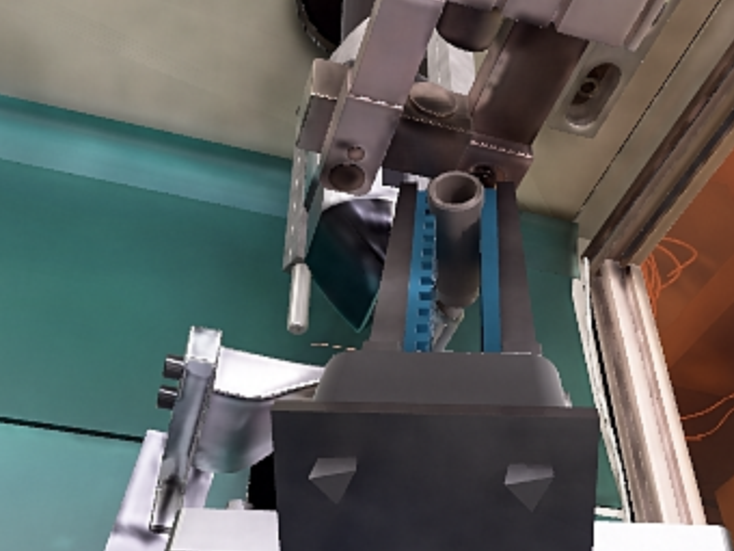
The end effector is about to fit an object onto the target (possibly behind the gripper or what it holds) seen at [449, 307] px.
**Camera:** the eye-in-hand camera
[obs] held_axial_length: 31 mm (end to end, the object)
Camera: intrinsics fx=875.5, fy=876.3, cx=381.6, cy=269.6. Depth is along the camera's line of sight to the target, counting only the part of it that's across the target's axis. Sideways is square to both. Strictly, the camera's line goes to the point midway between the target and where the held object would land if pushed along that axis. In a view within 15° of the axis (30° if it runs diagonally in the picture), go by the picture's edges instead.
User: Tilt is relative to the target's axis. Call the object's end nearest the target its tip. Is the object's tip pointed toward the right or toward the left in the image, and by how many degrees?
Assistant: Toward the right, 20°
